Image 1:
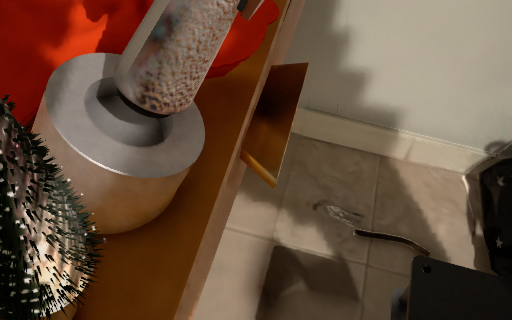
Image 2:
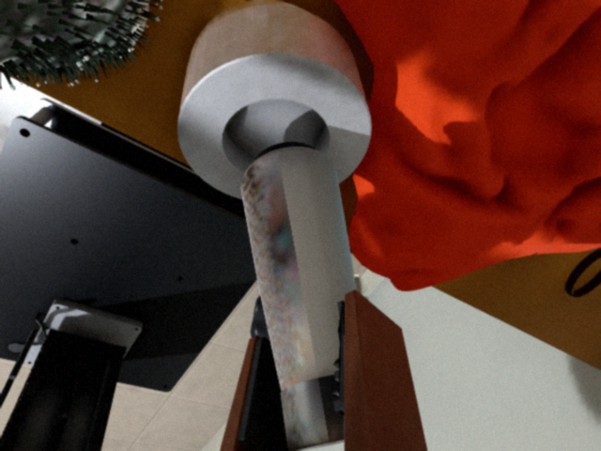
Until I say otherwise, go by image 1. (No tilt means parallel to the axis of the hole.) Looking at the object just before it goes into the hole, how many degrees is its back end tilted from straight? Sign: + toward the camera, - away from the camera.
-7°
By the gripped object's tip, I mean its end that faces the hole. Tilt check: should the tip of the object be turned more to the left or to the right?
right
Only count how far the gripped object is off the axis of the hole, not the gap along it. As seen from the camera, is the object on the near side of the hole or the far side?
far
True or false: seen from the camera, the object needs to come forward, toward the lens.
True
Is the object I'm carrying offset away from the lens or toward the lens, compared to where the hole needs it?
It's offset away from the lens.
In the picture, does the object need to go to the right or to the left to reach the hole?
It needs to go to the left.
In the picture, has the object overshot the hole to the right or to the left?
It has overshot to the right.
